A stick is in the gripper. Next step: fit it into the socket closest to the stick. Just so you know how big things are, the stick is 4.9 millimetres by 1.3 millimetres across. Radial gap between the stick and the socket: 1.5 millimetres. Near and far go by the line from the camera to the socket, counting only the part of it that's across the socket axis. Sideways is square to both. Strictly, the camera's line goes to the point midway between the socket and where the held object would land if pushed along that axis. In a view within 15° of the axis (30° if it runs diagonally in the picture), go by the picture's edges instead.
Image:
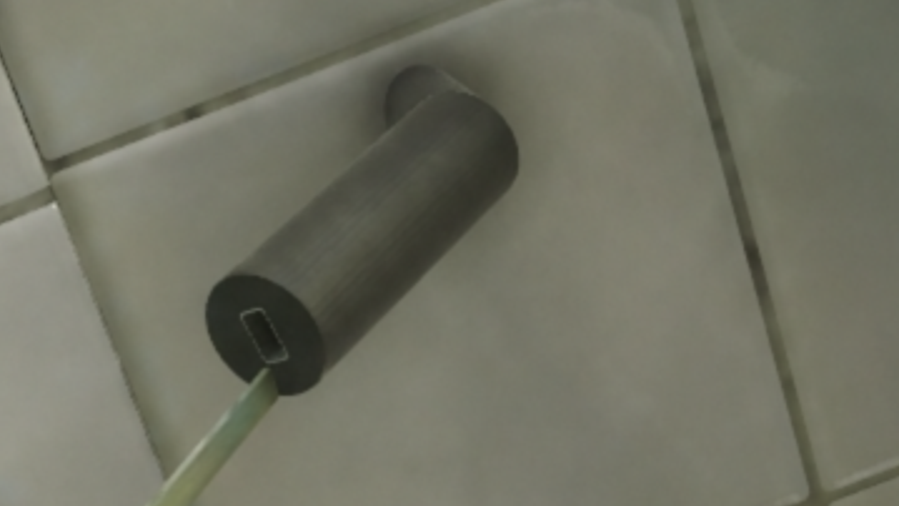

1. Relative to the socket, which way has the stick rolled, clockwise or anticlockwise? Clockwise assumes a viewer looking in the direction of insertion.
Clockwise

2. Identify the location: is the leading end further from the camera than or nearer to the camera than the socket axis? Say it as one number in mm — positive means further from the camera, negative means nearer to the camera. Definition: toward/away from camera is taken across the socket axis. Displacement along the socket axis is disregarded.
4.2

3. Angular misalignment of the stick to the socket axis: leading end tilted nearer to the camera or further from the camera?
Further
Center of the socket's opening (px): [264, 336]
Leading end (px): [271, 383]
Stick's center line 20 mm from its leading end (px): [216, 448]
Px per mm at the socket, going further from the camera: 5.0
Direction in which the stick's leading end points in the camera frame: [0.41, -0.44, 0.80]
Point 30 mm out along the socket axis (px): [143, 450]
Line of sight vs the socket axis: 46°
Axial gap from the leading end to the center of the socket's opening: 1.4 mm
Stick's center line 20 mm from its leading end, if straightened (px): [193, 459]
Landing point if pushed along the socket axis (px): [276, 378]
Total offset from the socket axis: 6.8 mm
